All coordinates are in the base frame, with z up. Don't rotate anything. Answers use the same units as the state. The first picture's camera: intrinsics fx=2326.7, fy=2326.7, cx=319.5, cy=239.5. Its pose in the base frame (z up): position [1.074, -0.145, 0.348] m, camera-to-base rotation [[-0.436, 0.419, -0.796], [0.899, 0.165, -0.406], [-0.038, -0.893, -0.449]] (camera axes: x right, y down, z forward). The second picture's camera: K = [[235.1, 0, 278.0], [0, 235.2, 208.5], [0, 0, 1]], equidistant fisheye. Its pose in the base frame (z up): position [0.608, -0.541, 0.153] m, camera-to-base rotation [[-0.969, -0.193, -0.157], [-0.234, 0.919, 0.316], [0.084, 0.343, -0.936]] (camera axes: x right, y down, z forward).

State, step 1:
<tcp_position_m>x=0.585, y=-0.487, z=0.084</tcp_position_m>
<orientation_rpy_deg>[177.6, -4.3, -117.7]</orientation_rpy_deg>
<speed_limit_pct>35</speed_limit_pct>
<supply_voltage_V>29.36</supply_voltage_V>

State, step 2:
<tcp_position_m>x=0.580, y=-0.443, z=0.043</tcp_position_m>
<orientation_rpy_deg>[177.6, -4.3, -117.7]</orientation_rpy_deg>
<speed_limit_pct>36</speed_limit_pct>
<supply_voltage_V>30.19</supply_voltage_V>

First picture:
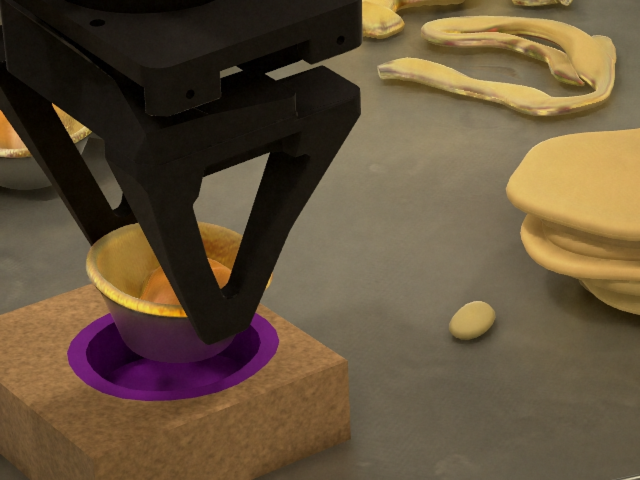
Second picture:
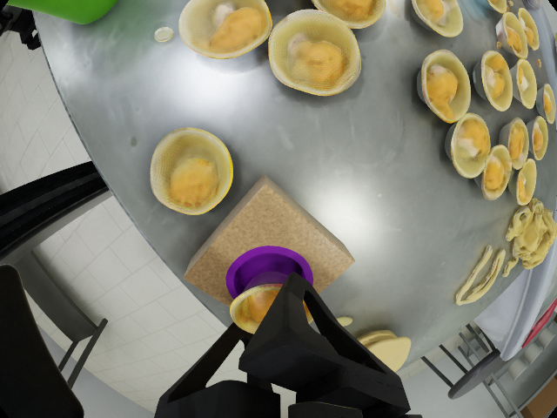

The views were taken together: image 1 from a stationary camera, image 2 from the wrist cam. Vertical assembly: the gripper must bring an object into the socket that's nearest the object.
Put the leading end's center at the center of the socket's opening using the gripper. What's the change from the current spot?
x=0.001, y=-0.001, z=-0.003
